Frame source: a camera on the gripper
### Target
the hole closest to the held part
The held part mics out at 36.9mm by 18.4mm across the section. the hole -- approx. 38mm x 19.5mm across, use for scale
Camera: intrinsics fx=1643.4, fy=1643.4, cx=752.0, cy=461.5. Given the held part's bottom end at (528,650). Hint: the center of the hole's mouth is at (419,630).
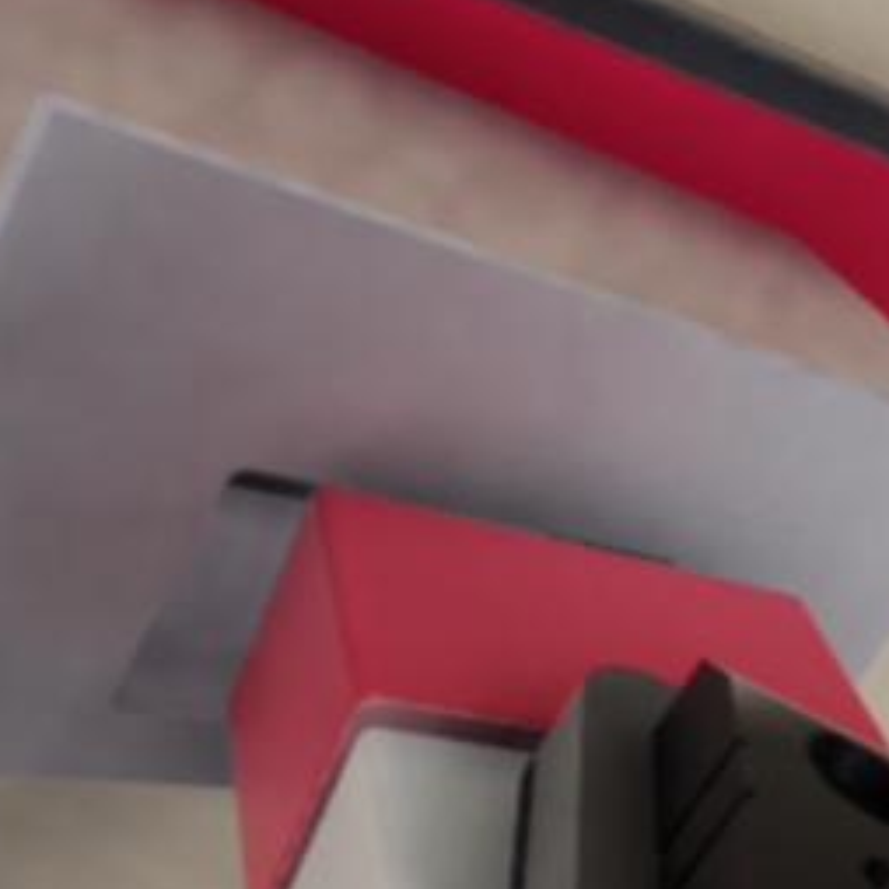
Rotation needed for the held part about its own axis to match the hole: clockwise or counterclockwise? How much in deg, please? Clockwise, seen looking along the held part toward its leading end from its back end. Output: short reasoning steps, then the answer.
Across its leading end, its midline runs from (267,598) to (752,694)
Matched to the hole, that would run from (279,572) to (738,716)
So it's rolled about 7° counterclockwise
Final answer: Clockwise, 7°
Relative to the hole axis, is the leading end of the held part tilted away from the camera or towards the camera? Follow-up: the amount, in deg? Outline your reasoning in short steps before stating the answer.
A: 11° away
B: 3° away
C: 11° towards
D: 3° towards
Leading end at (528,650)
10 mm back along its center line: (560,741)
If it were straight, that would be at (592,746)
The difference has a component of 17.9 px towards the camera
At about 9.31 px/mm, that's 17.9 / 9.31 = 1.9 mm
Its back end leans asin(1.9 / 10) = 11° that way, so its leading end points away from the camera
Final answer: A
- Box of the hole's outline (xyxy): [104, 466, 681, 754]
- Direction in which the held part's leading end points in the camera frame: [-0.32, -0.50, 0.81]
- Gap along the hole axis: 5.9 mm
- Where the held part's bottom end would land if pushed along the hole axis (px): (494,599)
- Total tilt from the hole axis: 14°
